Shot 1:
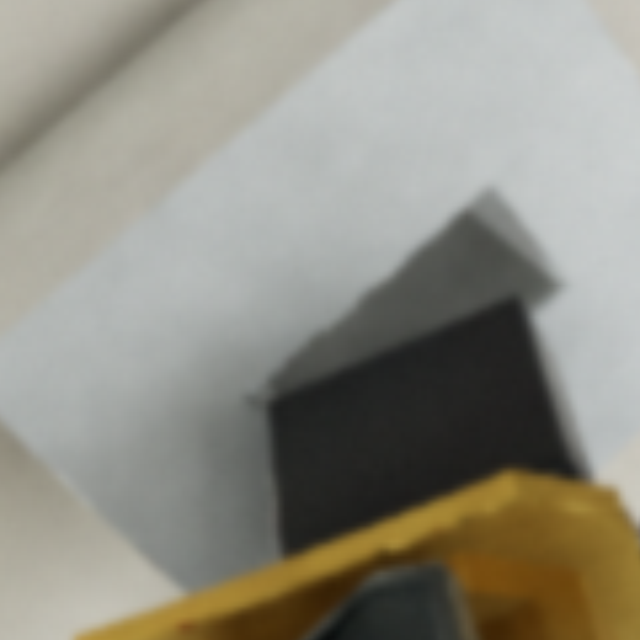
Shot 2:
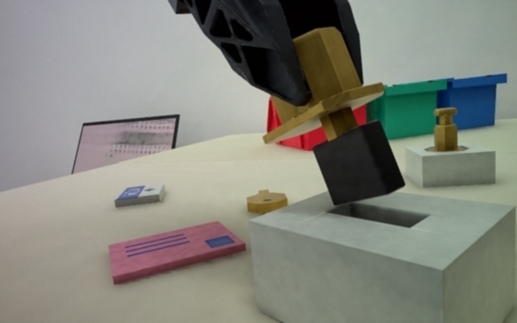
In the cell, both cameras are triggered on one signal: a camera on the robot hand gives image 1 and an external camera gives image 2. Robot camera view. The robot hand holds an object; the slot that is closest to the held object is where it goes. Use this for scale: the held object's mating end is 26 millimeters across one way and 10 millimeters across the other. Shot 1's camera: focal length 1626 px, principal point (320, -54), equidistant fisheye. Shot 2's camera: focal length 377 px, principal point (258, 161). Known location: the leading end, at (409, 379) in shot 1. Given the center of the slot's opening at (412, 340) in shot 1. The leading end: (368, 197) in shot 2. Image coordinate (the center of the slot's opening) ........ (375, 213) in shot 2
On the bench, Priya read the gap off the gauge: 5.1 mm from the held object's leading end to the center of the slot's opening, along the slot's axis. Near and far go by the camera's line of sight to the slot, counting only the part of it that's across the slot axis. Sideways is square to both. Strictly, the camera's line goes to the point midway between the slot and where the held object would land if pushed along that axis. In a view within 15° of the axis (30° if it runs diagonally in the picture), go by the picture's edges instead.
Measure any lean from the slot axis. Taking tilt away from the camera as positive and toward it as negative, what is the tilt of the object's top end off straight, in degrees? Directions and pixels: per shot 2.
+7.9°

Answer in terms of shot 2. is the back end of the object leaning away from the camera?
yes

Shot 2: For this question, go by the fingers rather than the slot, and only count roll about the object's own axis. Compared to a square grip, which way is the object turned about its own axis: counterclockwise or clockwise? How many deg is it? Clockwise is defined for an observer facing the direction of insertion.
1.3 deg clockwise

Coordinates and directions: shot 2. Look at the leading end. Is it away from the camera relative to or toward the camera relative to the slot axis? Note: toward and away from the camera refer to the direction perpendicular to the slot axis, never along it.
away

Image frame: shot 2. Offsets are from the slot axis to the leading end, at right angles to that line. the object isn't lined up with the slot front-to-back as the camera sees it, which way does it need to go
forward, toward the camera

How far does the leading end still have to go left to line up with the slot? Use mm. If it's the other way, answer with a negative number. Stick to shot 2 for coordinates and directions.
-2.1

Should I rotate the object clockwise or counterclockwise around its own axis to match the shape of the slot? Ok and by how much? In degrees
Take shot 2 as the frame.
8.9 deg counterclockwise

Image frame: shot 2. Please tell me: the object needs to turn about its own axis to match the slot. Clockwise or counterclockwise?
counterclockwise
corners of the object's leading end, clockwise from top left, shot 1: (258, 396), (518, 285), (557, 359), (306, 465)
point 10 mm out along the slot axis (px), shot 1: (453, 383)
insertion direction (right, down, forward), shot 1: [-0.32, -0.18, 0.93]
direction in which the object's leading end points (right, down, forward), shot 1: [-0.08, -0.42, 0.90]
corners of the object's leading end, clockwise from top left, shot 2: (332, 207), (351, 198), (408, 185), (388, 195)
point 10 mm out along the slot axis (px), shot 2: (374, 183)
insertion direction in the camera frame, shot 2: [0.10, 0.98, 0.16]
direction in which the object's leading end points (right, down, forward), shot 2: [0.35, 0.93, -0.06]
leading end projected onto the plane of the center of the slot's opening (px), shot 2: (368, 211)
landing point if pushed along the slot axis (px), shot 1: (389, 357)
